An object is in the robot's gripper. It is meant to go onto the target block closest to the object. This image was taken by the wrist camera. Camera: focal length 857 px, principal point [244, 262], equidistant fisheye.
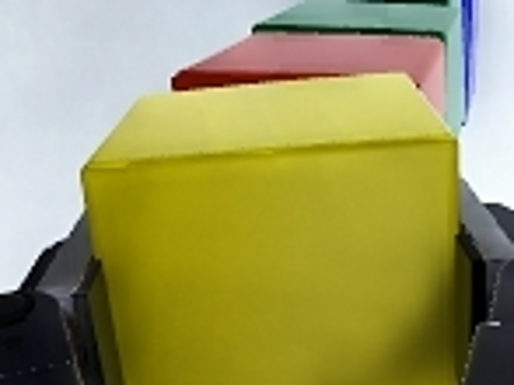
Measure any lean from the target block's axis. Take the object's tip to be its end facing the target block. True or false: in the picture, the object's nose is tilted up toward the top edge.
False

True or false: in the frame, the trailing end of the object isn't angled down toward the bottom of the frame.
True

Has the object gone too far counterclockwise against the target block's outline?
Yes

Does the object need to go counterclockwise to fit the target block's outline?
No

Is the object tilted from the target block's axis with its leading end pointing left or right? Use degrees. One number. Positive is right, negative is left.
-17

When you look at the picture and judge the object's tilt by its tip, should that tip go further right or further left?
The tip should go further right.
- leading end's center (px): [282, 210]
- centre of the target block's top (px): [292, 194]
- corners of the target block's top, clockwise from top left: [167, 72], [418, 78], [413, 316], [185, 292]
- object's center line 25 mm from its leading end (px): [284, 260]
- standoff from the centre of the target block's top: 9.1 mm
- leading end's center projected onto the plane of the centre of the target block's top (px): [295, 194]
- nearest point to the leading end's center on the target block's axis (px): [279, 211]
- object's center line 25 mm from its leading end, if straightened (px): [239, 264]
